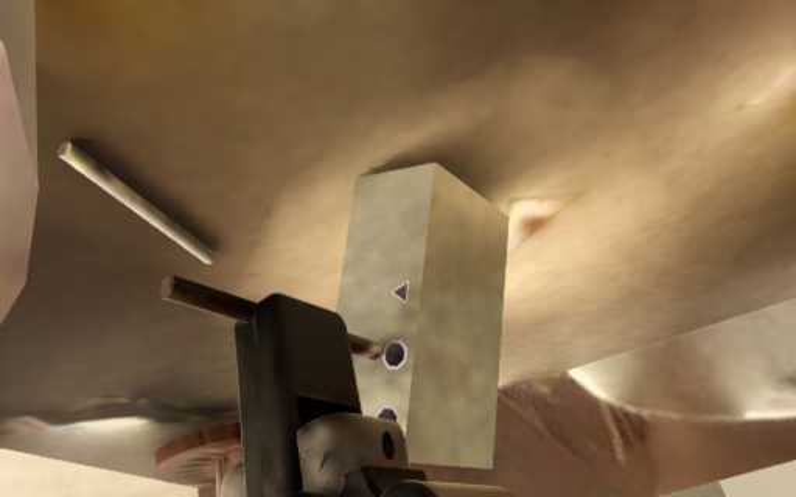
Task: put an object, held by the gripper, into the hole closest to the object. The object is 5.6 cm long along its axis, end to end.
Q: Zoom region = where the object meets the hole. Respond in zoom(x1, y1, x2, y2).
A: zoom(310, 270, 470, 430)
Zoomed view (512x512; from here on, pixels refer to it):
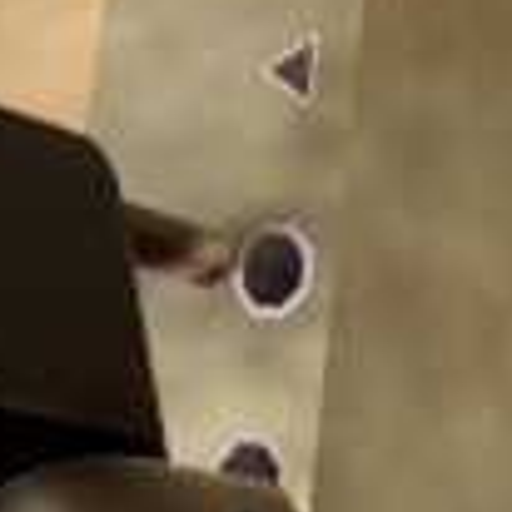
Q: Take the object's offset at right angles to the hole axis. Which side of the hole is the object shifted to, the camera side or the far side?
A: The far side, 4.9 mm.
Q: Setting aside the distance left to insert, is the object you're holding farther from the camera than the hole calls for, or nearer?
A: Farther
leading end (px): (208, 259)
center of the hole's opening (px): (272, 270)
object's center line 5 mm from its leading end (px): (164, 245)
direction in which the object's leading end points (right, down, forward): [0.61, 0.32, 0.72]
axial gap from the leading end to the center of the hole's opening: 1.5 mm
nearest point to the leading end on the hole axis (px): (260, 266)
